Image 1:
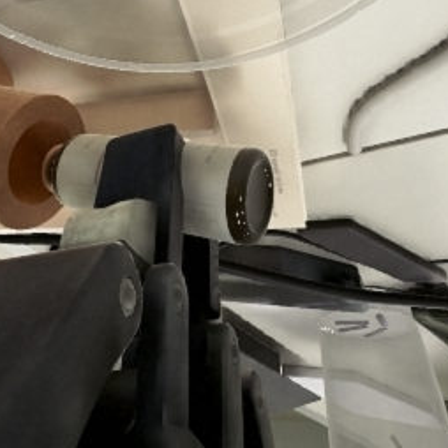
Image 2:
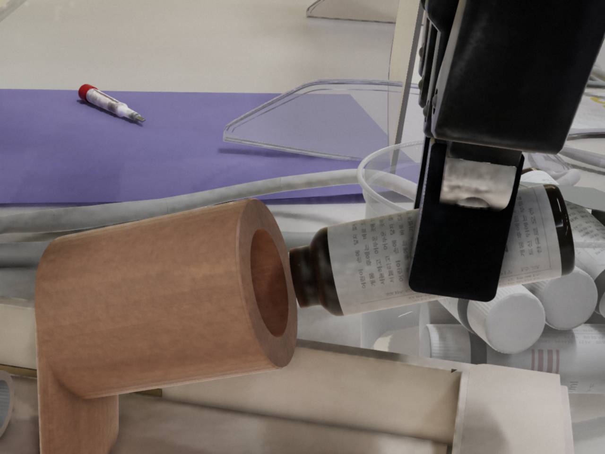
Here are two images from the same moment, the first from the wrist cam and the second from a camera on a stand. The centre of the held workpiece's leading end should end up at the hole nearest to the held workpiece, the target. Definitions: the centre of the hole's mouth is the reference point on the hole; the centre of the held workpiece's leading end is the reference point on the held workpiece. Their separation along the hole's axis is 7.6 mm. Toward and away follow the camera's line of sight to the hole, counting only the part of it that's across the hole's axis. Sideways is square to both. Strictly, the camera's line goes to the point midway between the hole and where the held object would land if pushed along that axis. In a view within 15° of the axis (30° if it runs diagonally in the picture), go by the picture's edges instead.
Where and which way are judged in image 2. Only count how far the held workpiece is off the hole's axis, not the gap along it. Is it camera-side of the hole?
Yes.
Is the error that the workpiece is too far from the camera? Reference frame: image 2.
No
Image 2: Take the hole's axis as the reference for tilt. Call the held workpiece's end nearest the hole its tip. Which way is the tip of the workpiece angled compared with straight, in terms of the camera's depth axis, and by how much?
Toward the camera, 7.9°
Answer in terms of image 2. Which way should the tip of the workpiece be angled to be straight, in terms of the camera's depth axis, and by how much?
Away from the camera, 7.9°
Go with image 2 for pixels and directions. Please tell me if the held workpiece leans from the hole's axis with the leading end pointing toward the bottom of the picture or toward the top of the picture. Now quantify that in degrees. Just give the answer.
down, 0.5°
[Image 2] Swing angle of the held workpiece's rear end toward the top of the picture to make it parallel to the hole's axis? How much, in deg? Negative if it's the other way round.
-0.5
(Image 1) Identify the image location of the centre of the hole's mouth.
(42, 161)
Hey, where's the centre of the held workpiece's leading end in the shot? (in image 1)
(60, 168)
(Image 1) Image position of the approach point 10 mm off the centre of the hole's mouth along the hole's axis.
(65, 167)
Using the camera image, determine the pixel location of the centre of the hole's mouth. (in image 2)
(270, 282)
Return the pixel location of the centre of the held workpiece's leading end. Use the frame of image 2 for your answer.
(296, 278)
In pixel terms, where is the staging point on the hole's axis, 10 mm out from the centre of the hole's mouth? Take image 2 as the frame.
(306, 276)
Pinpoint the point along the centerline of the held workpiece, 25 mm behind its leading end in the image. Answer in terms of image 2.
(390, 260)
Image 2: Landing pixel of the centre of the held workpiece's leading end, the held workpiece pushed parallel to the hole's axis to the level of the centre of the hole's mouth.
(269, 283)
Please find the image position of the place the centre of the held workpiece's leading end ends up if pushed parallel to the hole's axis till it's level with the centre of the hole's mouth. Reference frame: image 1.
(44, 163)
